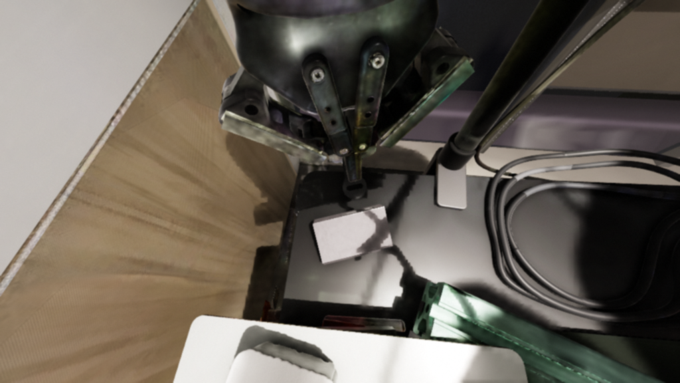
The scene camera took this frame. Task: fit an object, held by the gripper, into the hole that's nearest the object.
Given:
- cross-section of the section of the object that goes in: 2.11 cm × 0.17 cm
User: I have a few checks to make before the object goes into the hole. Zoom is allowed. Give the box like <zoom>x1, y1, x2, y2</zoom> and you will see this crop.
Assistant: <zoom>310, 140, 410, 240</zoom>
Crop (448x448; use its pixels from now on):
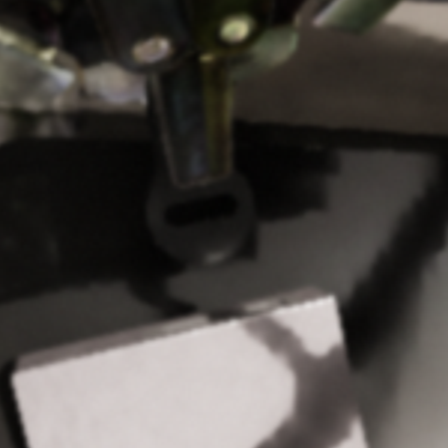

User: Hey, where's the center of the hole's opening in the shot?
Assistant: (220, 315)

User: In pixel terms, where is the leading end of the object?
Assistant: (211, 263)

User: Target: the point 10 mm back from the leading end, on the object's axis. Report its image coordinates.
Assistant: (200, 213)

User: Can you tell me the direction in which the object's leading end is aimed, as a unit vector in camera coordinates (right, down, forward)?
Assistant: [0.21, 0.97, 0.12]

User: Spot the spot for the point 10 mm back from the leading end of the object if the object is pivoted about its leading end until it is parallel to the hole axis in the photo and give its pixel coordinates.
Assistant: (200, 213)

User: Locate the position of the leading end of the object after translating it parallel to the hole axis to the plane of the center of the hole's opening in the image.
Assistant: (223, 317)

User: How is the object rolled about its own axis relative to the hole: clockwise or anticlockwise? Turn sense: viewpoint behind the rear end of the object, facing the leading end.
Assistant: clockwise

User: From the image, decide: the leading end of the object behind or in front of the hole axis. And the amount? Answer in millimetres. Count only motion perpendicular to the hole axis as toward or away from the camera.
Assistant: Hard to tell from this view: somewhere between 6.0 mm in front and 7.0 mm behind. A closer look or another angle would help.
